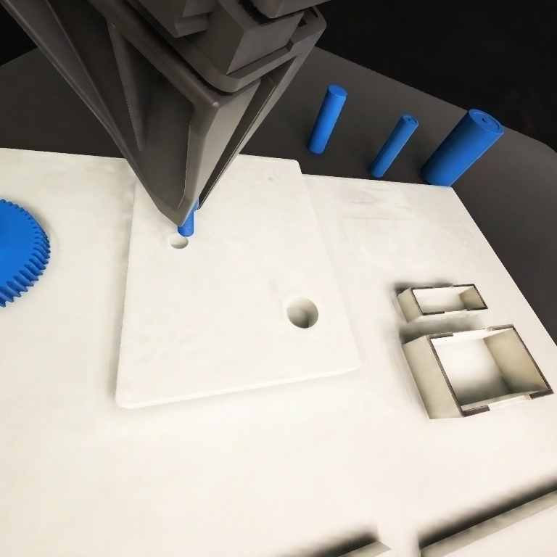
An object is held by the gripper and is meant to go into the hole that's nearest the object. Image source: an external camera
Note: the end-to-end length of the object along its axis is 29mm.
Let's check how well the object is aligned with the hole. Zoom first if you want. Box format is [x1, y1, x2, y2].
[140, 170, 240, 270]
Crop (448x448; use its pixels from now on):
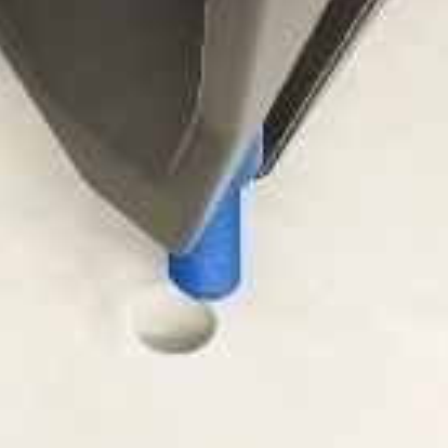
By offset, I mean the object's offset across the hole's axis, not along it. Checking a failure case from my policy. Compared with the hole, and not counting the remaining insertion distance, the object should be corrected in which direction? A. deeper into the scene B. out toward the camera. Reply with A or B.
B
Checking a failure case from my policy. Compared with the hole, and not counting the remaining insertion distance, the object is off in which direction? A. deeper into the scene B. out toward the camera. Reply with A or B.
A
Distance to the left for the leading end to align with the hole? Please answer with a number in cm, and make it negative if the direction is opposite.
0.39
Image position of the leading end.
(205, 275)
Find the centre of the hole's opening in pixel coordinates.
(174, 321)
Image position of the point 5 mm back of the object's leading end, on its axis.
(204, 248)
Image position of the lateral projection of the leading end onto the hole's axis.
(174, 320)
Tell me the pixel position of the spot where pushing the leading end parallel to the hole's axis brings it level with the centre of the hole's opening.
(205, 276)
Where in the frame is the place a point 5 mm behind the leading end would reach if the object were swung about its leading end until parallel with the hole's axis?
(203, 247)
